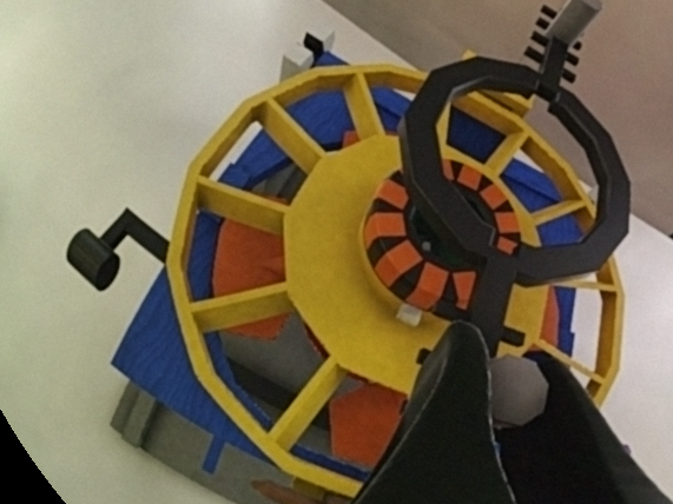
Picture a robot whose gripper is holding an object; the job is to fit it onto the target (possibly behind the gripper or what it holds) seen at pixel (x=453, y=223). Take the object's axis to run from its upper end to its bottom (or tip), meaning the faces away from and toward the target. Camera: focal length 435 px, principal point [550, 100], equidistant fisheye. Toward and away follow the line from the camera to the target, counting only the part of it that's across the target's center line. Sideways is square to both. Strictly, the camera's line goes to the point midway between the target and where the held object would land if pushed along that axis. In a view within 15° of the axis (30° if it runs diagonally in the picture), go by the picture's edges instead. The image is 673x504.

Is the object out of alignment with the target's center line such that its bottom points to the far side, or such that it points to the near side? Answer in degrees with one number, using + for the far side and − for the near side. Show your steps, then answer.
If it were straight, the object would be seen about 45° from end-on
It's seen about 44° from end-on
Its upper end leans 45 - 44 = 1° to the near side, so its bottom points to the far side
So: 1

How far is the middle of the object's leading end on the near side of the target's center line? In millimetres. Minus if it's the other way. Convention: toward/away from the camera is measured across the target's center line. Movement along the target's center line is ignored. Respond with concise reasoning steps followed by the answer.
Bottom at [520, 166], target at [453, 223]
Gap along the axis ≈ 35.9 mm
Pushed straight on, it lands at [477, 211]
Its miss has a component of 26.0 px to the far side
Scale that way ≈ 2.03 px/mm
Offset = 26.0 / 2.03 = 12.8 mm
So: -12.8

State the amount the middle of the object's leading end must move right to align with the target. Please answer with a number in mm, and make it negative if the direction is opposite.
-3.8

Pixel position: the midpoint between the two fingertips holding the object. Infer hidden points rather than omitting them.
[488, 363]

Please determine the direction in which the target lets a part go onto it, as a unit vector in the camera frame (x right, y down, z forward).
[-0.52, 0.61, 0.59]

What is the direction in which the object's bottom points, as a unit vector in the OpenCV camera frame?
[-0.53, 0.61, 0.59]
